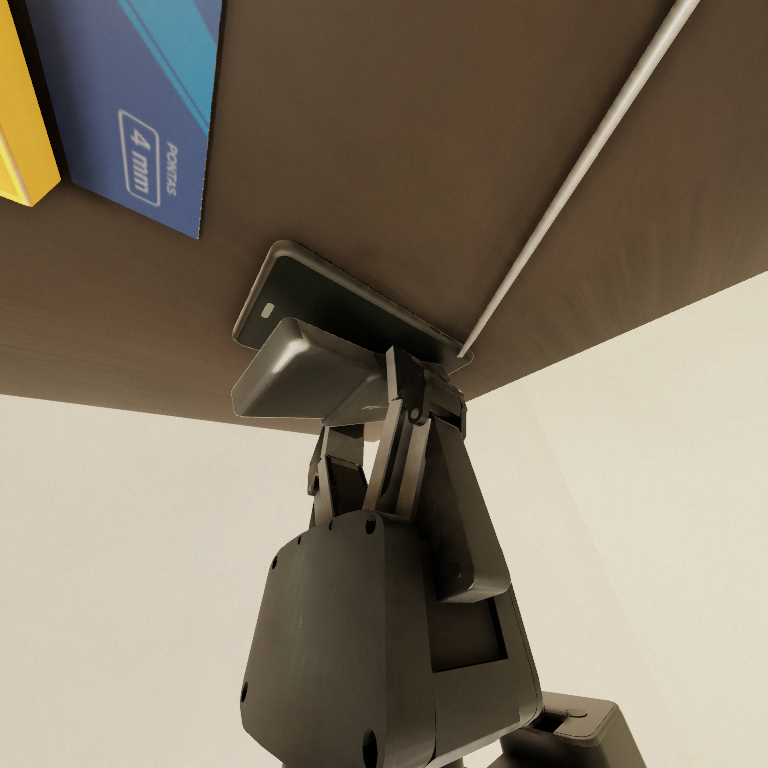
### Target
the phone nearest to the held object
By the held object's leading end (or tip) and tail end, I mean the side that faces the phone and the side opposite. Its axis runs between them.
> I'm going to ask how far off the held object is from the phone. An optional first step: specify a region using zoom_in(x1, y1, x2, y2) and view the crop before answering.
zoom_in(120, 90, 560, 530)
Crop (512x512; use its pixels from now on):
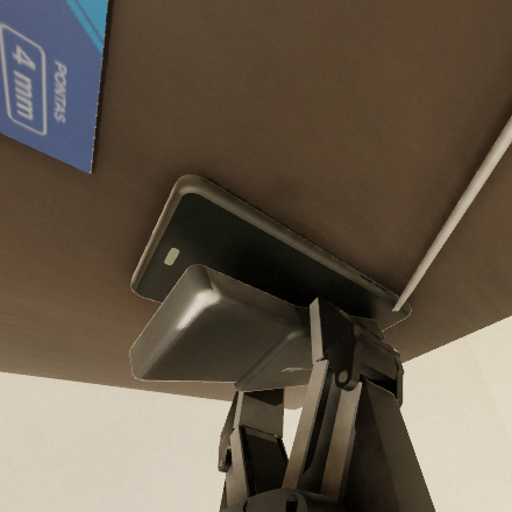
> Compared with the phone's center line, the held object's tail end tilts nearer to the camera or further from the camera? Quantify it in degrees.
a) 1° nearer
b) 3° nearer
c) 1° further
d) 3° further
d
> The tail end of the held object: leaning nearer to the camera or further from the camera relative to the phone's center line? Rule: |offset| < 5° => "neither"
neither
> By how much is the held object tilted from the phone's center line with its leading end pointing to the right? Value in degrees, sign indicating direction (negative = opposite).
-16
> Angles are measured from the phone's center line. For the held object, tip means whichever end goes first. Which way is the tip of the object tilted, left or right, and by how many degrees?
Left, 16 degrees
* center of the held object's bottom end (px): (278, 336)
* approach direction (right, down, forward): [-0.12, -0.87, 0.48]
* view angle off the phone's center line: 54°
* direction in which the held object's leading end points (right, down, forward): [-0.38, -0.83, 0.40]
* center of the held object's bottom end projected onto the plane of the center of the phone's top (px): (276, 307)
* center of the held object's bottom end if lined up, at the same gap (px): (296, 334)
